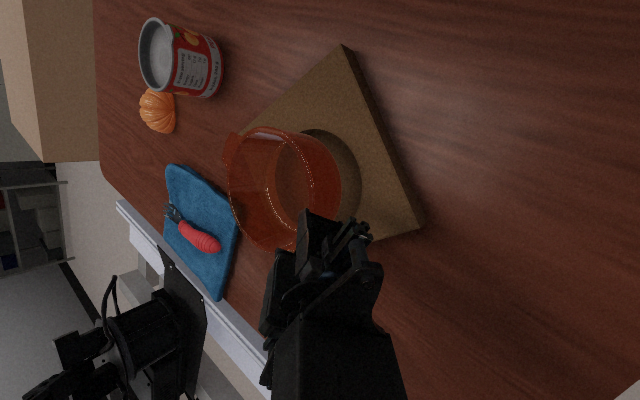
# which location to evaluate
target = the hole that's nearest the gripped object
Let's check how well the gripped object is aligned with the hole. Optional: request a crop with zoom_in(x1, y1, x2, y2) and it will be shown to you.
zoom_in(240, 70, 420, 250)
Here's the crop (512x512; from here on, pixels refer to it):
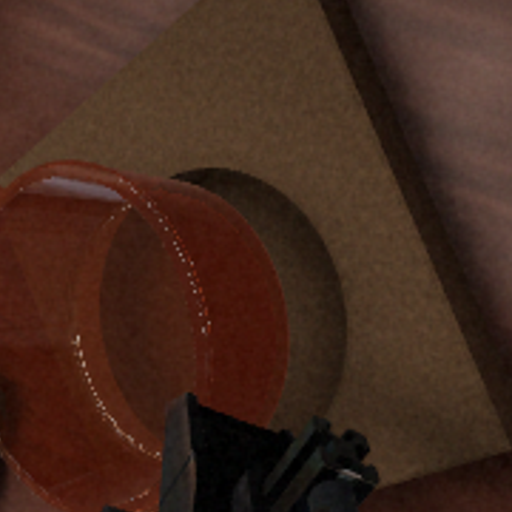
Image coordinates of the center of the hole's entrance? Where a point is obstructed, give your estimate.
(209, 323)
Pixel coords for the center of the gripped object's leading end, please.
(170, 330)
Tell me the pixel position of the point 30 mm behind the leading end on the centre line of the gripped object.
(91, 342)
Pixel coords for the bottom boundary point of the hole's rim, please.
(241, 469)
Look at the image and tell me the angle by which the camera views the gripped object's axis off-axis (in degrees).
42 degrees
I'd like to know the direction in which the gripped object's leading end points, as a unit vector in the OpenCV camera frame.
[0.60, -0.14, 0.78]
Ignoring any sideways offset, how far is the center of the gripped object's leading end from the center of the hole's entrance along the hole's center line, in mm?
11.5 mm
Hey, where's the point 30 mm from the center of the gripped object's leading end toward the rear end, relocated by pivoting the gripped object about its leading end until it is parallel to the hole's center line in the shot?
(95, 346)
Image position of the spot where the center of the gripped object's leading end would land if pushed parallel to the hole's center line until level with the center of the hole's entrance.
(195, 325)
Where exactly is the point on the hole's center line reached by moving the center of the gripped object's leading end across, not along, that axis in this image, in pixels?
(185, 329)
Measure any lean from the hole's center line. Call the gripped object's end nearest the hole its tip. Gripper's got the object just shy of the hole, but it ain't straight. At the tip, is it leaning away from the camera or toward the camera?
Toward
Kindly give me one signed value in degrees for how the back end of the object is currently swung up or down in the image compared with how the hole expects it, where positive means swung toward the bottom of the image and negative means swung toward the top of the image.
-2°
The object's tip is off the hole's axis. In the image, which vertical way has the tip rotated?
Down
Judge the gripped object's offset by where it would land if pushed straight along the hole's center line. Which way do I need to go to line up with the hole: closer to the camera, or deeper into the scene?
Closer to the camera.
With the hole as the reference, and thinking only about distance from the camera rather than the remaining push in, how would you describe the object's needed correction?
Closer to the camera
